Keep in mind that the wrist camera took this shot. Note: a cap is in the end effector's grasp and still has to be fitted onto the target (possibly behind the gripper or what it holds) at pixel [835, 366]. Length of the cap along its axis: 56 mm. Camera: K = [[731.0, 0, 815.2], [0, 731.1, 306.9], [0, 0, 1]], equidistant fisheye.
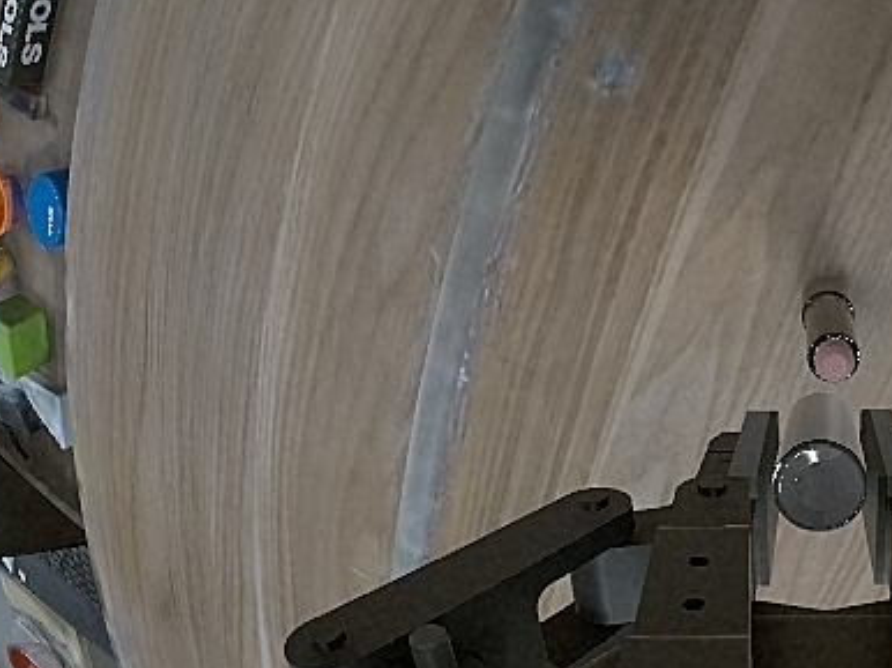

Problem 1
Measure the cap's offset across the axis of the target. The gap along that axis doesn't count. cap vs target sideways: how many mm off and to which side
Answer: 5.7 mm, left
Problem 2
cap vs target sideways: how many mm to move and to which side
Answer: 5.7 mm, right
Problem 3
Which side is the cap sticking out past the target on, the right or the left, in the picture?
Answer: left
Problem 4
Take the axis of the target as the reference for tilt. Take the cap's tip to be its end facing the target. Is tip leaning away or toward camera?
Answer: away
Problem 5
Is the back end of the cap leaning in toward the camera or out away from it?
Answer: toward
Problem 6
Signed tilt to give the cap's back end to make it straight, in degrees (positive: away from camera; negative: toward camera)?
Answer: +15°
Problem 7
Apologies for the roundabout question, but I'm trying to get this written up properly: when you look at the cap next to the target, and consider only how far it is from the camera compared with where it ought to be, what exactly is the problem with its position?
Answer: It's too far from the camera
